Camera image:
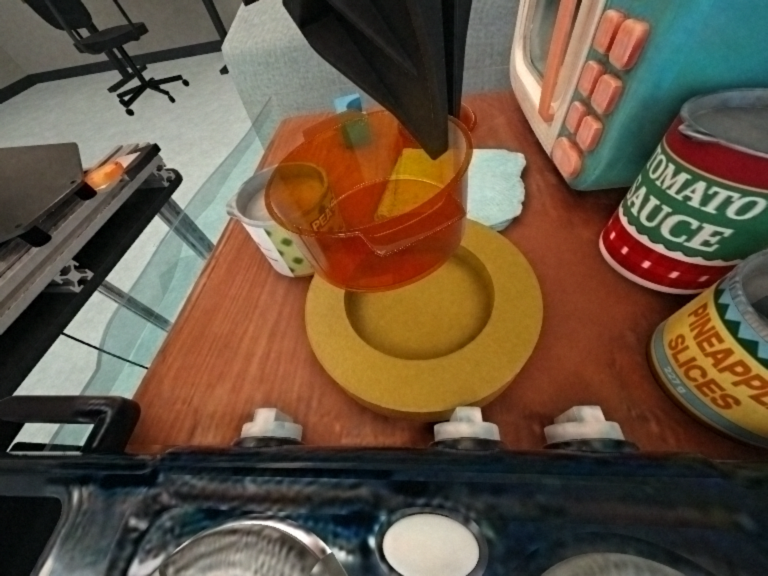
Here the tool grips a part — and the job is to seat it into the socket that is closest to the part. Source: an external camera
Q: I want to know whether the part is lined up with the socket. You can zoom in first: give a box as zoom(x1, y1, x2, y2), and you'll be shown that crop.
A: zoom(290, 120, 590, 420)
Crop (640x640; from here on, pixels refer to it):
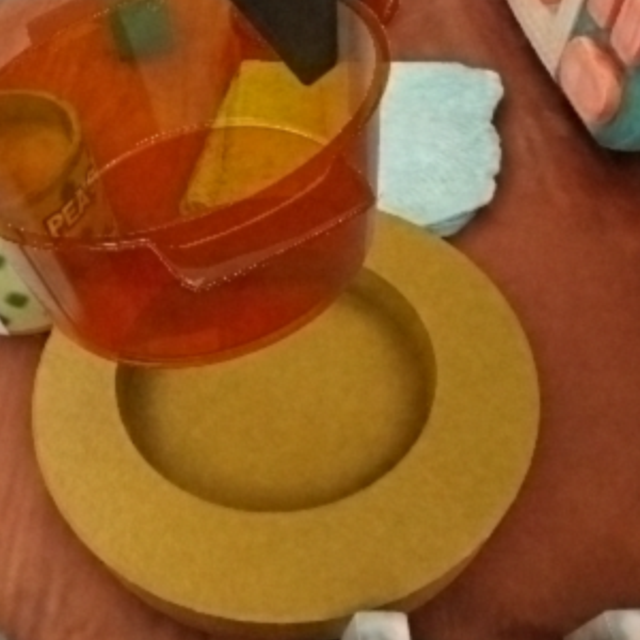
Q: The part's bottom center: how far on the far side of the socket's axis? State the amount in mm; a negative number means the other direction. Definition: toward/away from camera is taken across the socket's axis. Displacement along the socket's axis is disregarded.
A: +15
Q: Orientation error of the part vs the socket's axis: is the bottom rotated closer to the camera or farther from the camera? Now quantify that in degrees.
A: Closer, 2°
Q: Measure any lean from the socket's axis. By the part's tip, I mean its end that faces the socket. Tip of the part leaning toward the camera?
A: Yes
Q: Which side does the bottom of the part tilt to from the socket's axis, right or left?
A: Right
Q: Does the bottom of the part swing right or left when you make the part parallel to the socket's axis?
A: Left
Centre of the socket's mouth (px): (269, 360)
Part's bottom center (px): (198, 228)
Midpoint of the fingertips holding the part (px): (334, 66)
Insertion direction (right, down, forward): [0.14, 0.57, 0.81]
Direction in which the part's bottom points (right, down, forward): [0.23, 0.58, 0.78]
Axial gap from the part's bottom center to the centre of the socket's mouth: 39 mm
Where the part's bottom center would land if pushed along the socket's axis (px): (217, 326)
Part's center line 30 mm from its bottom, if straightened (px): (176, 118)
